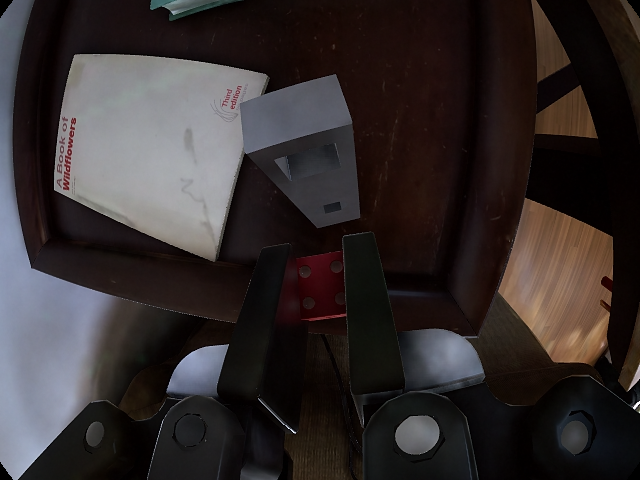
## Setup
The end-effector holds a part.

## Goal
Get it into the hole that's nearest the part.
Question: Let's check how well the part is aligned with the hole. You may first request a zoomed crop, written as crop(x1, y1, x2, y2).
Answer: crop(230, 60, 520, 350)
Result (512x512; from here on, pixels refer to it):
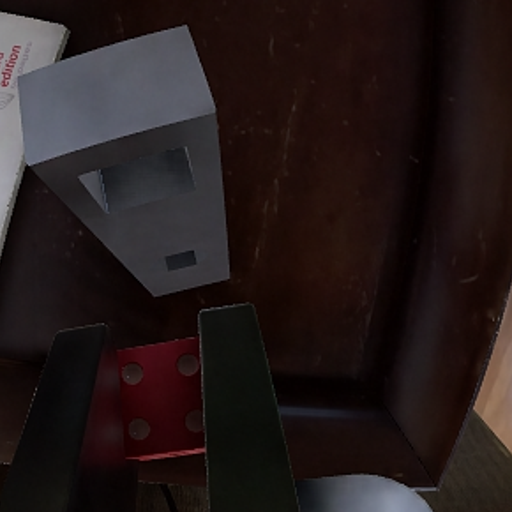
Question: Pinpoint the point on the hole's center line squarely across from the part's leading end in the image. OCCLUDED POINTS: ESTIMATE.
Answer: [178, 349]
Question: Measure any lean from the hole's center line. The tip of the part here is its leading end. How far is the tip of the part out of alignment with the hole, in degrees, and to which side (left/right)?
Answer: 4 degrees, right
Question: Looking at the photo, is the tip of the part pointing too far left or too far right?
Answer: It's pointing too far right.
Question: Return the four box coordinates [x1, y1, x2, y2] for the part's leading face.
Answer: [103, 333, 217, 372]
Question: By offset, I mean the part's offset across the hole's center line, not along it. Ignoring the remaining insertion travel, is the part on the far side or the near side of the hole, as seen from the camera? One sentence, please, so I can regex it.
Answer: It is on the far side.
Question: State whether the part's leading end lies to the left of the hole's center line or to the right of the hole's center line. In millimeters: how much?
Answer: 2.1 mm left
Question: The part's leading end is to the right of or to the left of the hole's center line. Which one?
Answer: left
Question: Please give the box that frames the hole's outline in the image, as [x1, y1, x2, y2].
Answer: [76, 145, 196, 214]
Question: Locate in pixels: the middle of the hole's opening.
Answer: [141, 183]
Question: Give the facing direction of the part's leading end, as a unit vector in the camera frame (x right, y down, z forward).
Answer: [-0.12, -0.94, 0.33]
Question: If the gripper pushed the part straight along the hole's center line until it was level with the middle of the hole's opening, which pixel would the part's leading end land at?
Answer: [131, 196]
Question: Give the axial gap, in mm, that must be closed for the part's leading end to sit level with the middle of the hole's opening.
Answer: 26.1 mm
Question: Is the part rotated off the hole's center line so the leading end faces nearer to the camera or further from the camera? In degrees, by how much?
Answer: 9° further
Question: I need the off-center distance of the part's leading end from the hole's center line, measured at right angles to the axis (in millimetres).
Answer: 4.5
